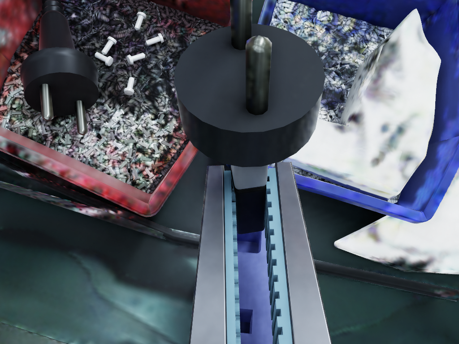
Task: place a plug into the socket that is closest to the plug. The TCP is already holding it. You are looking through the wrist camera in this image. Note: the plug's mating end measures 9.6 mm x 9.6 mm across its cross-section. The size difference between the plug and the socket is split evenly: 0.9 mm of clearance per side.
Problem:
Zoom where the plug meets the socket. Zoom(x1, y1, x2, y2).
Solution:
zoom(180, 160, 330, 310)
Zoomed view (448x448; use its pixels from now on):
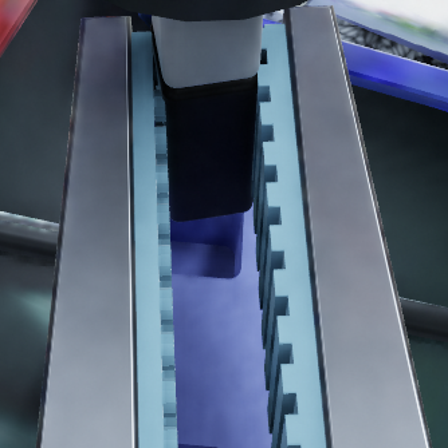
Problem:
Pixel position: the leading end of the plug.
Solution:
x=204, y=182
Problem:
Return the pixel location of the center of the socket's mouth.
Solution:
x=196, y=234
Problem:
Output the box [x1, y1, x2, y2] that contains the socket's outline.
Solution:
[147, 190, 244, 280]
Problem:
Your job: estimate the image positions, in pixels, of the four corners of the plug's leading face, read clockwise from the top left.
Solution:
x=155, y=152, x=239, y=139, x=255, y=214, x=169, y=227
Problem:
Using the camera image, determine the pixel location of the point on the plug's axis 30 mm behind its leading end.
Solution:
x=205, y=35
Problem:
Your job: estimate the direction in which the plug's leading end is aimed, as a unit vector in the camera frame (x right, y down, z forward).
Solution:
[0.03, 0.55, 0.83]
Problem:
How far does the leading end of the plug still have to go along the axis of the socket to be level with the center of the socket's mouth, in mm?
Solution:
17.4 mm
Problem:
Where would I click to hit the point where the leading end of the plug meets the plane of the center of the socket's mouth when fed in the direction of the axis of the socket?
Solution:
x=194, y=256
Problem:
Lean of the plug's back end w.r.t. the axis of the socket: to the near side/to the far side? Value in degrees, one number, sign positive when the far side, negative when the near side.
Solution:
-4
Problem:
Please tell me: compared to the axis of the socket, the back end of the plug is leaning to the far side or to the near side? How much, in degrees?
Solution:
near side, 4°
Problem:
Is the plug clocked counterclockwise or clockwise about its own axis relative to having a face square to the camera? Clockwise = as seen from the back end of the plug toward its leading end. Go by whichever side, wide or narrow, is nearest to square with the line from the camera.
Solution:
counterclockwise
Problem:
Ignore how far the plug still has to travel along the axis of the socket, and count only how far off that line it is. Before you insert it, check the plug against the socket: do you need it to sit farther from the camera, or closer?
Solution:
Farther
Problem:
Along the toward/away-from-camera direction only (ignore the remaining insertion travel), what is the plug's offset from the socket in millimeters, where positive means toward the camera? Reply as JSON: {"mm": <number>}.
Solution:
{"mm": 3.0}
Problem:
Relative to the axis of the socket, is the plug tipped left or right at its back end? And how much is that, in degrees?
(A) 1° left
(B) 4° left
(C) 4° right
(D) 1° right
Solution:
B
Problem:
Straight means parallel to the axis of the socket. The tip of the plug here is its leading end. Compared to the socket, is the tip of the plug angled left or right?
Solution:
Right.
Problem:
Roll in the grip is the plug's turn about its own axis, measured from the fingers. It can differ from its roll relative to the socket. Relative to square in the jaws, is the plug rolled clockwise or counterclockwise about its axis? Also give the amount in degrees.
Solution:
counterclockwise, 7°
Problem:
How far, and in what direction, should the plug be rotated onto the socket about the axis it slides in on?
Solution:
13 degrees clockwise
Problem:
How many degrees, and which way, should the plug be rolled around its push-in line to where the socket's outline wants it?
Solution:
13° clockwise.
